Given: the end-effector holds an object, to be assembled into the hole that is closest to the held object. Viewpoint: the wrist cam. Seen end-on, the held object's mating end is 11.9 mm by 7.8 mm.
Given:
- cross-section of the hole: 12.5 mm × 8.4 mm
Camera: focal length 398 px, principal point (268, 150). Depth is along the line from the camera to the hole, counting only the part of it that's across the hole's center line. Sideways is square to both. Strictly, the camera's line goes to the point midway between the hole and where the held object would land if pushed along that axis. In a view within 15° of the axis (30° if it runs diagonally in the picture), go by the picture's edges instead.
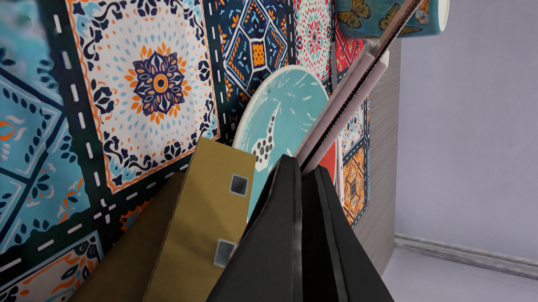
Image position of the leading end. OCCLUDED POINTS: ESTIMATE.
(238, 257)
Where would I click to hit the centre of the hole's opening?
(226, 253)
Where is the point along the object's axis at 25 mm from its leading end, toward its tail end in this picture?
(258, 227)
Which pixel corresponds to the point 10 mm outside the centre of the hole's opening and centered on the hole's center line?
(232, 242)
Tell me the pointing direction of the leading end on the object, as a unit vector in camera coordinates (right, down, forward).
[-0.39, 0.68, 0.62]
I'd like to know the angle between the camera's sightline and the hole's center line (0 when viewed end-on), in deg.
36 degrees
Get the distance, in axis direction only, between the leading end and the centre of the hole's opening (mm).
6.1 mm
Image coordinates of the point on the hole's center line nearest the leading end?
(230, 247)
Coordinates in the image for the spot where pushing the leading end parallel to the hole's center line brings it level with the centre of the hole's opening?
(233, 263)
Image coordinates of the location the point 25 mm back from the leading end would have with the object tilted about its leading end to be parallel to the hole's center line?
(257, 226)
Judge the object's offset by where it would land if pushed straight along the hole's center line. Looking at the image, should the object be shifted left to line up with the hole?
Yes
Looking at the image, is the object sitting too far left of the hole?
No
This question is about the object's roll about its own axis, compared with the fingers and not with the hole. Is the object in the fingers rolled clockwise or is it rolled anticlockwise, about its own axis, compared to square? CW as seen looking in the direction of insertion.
clockwise
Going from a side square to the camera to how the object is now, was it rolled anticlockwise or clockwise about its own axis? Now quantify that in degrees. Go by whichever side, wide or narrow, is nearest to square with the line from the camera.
anticlockwise, 9 degrees
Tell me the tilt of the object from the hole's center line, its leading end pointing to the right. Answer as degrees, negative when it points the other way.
-1
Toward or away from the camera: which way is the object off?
Toward the camera
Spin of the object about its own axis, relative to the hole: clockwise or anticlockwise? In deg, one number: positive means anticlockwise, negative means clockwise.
-12
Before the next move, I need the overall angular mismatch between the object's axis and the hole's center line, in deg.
1 degree
